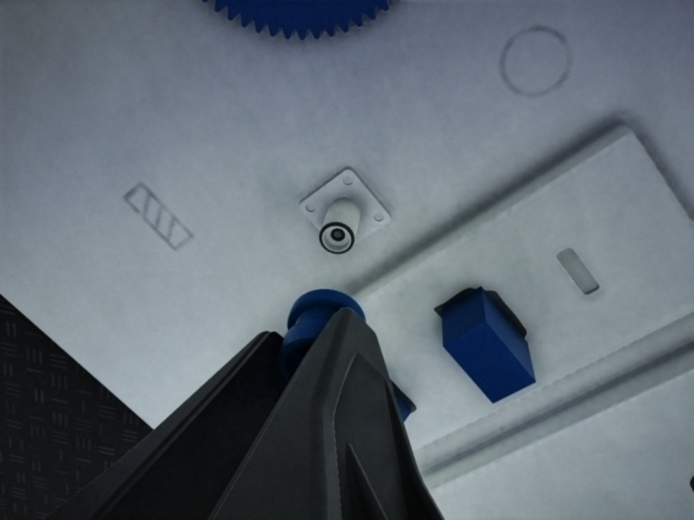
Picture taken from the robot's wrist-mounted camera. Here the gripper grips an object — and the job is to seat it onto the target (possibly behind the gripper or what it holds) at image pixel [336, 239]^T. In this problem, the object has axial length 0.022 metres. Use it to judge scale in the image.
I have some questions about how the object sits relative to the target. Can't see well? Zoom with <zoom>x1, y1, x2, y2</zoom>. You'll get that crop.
<zoom>240, 170, 440, 370</zoom>
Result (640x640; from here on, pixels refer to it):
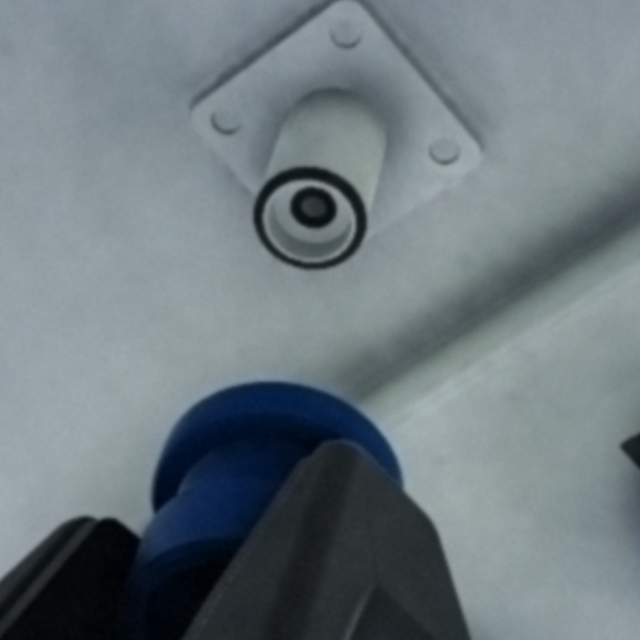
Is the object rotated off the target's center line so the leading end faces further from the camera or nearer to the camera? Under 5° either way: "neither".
neither
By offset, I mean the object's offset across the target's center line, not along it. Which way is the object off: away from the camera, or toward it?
toward
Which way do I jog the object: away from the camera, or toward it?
away
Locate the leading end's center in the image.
(281, 481)
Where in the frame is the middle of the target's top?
(309, 221)
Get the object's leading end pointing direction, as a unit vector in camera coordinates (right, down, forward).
[0.13, -0.49, 0.86]
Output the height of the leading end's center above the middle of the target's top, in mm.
35
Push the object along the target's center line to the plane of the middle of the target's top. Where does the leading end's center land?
(352, 214)
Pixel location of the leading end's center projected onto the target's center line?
(229, 489)
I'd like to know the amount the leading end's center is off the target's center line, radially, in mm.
3
